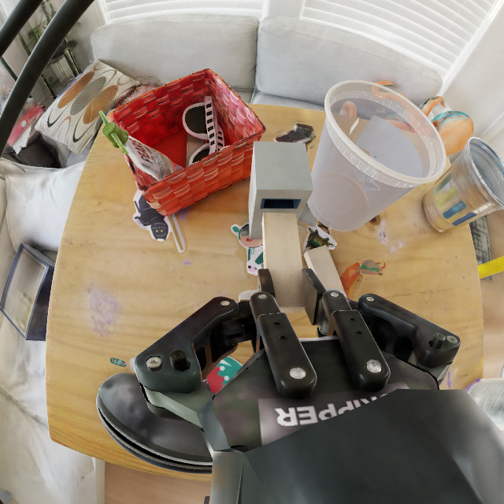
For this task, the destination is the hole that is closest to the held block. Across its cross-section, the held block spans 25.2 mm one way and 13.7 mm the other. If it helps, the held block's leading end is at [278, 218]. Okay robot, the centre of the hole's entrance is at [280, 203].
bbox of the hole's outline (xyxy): [263, 199, 297, 208]
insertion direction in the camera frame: [-0.03, -0.95, 0.30]
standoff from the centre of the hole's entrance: 12.3 mm
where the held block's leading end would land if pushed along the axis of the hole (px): [277, 204]
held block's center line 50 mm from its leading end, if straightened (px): [283, 281]
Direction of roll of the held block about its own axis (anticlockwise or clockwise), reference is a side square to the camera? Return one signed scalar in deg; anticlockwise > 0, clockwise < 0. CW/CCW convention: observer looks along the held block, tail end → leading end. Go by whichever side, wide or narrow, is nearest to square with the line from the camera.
-10
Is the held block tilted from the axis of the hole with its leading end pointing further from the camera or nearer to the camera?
further
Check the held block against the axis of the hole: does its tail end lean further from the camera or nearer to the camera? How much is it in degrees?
nearer, 13 degrees
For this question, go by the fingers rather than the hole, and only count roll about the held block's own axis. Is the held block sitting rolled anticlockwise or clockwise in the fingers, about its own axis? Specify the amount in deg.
0 degrees
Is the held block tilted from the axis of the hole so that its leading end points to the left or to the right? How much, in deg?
0 degrees
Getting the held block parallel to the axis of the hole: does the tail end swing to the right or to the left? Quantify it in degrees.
0 degrees
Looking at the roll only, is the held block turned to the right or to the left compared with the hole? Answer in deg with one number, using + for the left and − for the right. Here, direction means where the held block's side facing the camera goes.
0
